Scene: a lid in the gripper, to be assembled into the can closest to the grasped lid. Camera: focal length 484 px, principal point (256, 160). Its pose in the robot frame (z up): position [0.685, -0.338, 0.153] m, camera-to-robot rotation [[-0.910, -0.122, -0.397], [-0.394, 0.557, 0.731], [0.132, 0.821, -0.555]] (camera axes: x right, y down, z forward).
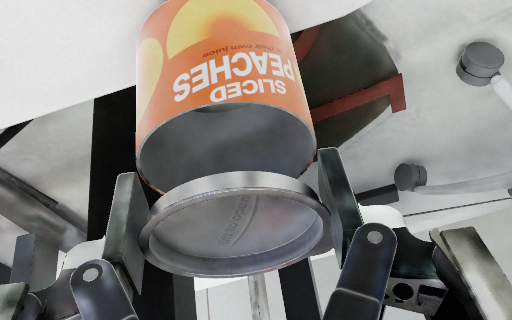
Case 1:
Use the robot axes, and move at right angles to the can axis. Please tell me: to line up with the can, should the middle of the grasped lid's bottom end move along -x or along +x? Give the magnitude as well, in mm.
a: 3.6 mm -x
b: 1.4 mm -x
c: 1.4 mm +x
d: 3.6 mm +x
d
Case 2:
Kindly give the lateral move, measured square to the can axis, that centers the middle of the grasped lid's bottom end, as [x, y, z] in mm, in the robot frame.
[3.6, -8.2, 0.0]
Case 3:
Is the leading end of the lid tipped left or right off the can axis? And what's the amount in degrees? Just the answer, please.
1° right
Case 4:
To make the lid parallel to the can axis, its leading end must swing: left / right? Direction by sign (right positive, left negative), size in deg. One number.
-1
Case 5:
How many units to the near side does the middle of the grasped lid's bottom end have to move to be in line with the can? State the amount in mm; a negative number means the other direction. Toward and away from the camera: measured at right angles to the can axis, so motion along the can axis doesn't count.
9.0
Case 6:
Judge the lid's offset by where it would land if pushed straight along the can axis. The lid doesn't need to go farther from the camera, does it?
No, it doesn't.
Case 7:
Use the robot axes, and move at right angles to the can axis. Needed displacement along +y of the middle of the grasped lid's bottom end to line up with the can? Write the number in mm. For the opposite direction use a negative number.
-8.2
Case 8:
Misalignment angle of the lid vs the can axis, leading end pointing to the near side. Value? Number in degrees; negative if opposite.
-1
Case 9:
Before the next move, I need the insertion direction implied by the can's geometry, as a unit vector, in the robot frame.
[0.00, 0.00, -1.00]
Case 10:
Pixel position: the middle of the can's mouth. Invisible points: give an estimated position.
(228, 159)
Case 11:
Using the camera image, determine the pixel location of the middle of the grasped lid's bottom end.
(235, 219)
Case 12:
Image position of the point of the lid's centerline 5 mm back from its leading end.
(236, 232)
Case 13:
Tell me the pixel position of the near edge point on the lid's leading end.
(229, 172)
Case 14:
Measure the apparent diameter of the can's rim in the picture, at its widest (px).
173
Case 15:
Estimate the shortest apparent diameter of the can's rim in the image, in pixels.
98
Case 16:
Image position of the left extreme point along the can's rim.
(140, 169)
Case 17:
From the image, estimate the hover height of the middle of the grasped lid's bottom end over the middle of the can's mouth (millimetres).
19.6
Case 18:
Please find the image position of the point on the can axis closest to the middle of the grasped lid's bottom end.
(234, 207)
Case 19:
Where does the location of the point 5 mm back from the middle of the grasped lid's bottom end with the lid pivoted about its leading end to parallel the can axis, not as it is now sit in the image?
(236, 232)
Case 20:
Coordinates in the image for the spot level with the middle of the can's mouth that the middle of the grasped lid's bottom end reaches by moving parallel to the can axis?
(229, 172)
